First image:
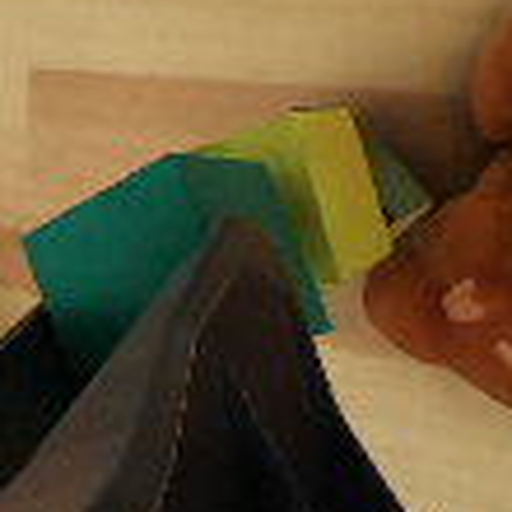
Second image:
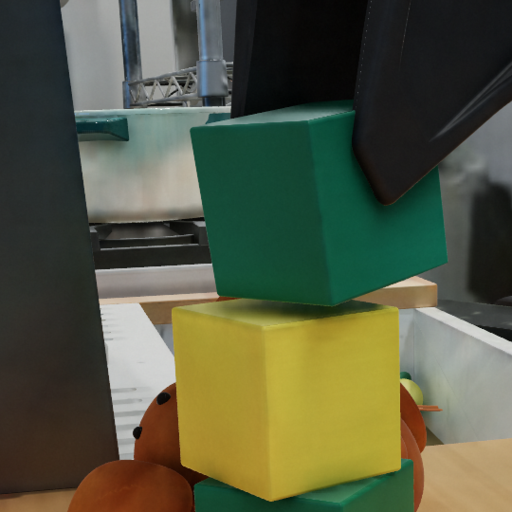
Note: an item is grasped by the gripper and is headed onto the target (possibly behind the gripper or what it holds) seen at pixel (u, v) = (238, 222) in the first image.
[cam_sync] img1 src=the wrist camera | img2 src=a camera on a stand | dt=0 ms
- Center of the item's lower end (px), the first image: (227, 279)
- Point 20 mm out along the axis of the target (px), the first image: (179, 240)
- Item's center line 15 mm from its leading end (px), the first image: (179, 286)
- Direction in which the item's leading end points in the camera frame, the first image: [0.44, -0.03, 0.90]
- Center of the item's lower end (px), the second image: (332, 281)
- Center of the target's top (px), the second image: (283, 306)
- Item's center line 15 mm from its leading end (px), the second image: (321, 194)
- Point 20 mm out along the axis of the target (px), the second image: (278, 189)
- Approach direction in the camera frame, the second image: [0.03, 0.96, 0.27]
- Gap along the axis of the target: 4 mm
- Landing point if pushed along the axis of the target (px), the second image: (333, 303)
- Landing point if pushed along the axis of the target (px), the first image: (237, 275)
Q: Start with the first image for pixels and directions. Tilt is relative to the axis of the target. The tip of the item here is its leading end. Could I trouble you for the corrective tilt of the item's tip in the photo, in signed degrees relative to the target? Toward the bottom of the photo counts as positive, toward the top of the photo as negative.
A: -7°
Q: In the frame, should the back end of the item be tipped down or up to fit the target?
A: down
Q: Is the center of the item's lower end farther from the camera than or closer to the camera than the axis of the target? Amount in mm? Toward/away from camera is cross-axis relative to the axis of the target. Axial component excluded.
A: 4 mm farther
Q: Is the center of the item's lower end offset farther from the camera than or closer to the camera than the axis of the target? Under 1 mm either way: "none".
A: Farther
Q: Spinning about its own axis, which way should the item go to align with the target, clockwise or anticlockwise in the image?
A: It should go clockwise.
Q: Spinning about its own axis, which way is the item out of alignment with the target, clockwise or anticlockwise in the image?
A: It's out anticlockwise.
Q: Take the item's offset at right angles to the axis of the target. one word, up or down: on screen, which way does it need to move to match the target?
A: up
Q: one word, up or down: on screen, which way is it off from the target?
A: down
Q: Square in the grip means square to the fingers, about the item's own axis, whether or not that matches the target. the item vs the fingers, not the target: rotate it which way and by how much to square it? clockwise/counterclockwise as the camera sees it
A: clockwise, 3°
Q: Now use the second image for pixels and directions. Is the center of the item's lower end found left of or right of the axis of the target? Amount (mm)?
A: 9 mm right
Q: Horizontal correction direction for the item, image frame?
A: left
